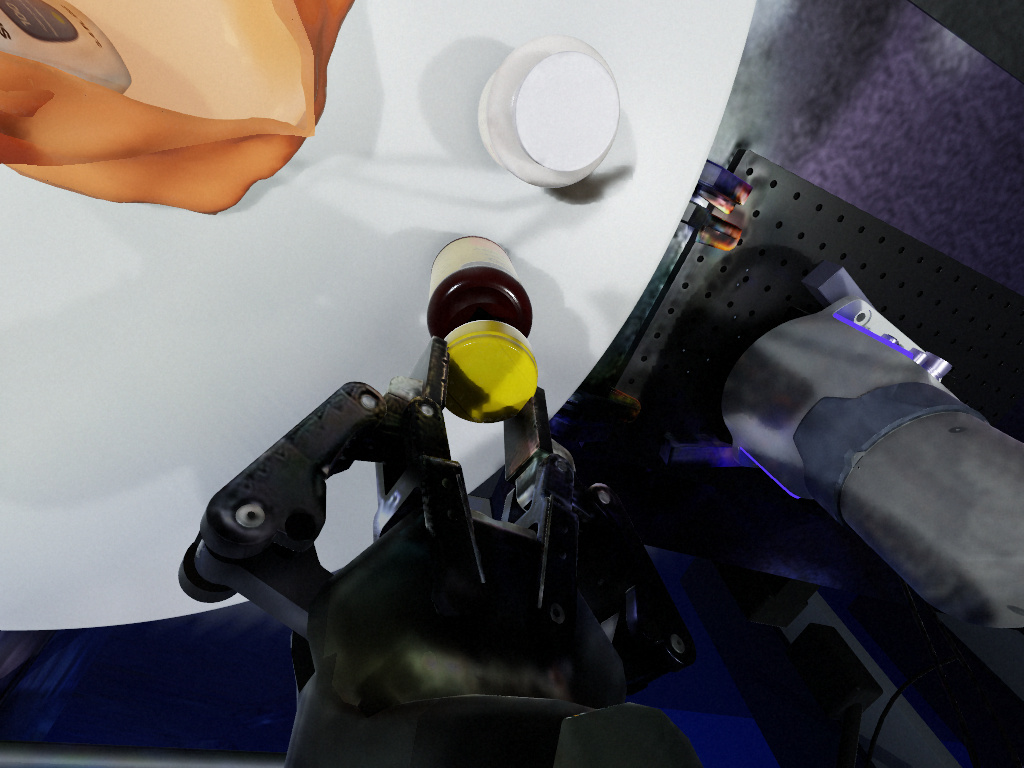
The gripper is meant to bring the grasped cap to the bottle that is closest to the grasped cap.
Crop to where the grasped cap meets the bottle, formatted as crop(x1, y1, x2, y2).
crop(390, 240, 590, 440)
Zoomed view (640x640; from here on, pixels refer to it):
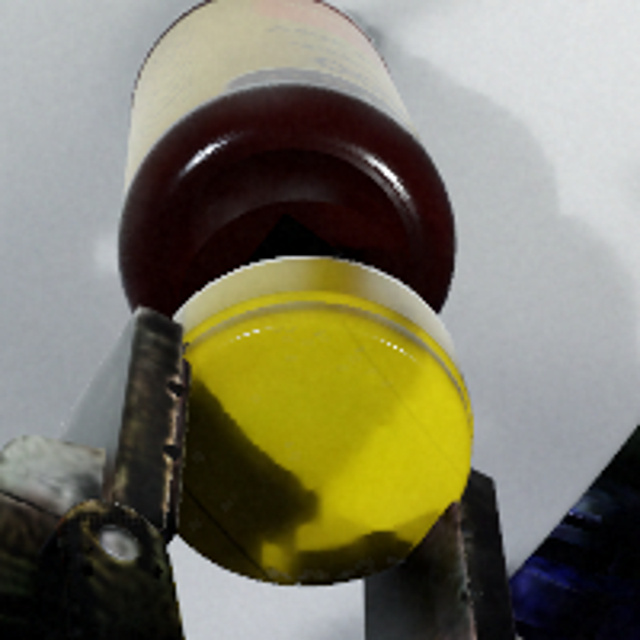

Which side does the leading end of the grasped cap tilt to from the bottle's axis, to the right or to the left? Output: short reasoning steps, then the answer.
Leading end at (306, 396)
10 mm back along its center line: (307, 439)
If it were straight, that would be at (312, 430)
The difference has a component of 6.0 px to the left
At about 8.2 px/mm, that's 6.0 / 8.2 = 0.7 mm
Its rear end leans asin(0.7 / 10) = 4° that way, so its leading end points to the right
Answer: right

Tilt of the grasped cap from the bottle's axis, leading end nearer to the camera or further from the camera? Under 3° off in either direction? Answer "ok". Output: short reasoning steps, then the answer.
If it were straight, the grasped cap would be seen about 25° from end-on
It's seen about 32° from end-on
Its rear end leans 32 - 25 = 7° further from the camera, so its leading end points nearer to the camera
Answer: nearer

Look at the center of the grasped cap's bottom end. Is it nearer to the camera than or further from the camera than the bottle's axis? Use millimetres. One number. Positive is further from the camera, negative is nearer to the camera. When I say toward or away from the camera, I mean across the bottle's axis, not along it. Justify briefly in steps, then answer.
Leading end at (306, 396), bottle at (300, 318)
Gap along the axis ≈ 12.9 mm
Pushed straight on, it lands at (299, 356)
Its miss has a component of 37.4 px further from the camera
Scale that way ≈ 6.91 px/mm
Offset = 37.4 / 6.91 = 5.4 mm
Answer: 5.4

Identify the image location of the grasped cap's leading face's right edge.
(461, 375)

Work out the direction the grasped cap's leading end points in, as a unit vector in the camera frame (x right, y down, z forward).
[-0.06, -0.56, 0.83]

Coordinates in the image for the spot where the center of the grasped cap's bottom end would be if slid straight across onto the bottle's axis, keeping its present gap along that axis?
(307, 356)
